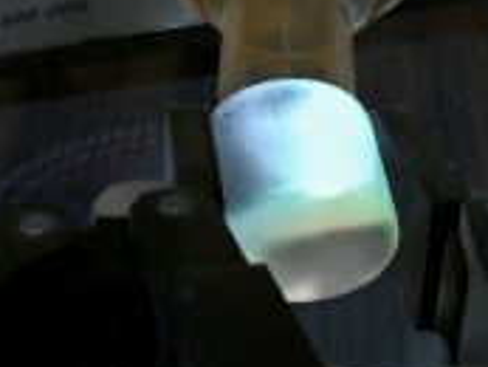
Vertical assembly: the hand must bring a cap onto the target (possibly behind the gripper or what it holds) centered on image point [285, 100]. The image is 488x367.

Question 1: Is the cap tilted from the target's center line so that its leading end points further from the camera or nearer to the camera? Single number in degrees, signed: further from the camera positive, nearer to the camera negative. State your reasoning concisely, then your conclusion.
Leading end at (285, 140)
20 mm back along its center line: (299, 231)
If it were straight, that would be at (284, 233)
The difference has a component of 1.9 px nearer to the camera
At about 3.66 px/mm, that's 1.9 / 3.66 = 0.5 mm
Its rear end leans asin(0.5 / 20) = 1° that way, so its leading end points further from the camera
Answer: 1
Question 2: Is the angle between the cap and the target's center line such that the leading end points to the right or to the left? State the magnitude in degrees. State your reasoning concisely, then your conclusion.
Leading end at (285, 140)
20 mm back along its center line: (299, 231)
If it were straight, that would be at (284, 233)
The difference has a component of 15.0 px to the right
At about 6.28 px/mm, that's 15.0 / 6.28 = 2.4 mm
Its rear end leans asin(2.4 / 20) = 7° that way, so its leading end points to the left
Answer: Left, 7°
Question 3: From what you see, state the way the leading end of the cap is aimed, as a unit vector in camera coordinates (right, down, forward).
[0.03, -0.66, 0.75]
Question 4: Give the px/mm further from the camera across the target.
3.7
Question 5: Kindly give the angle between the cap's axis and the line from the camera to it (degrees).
48°
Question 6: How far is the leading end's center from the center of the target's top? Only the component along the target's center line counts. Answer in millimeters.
9.6 mm
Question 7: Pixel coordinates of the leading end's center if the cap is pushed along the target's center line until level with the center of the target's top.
(285, 101)
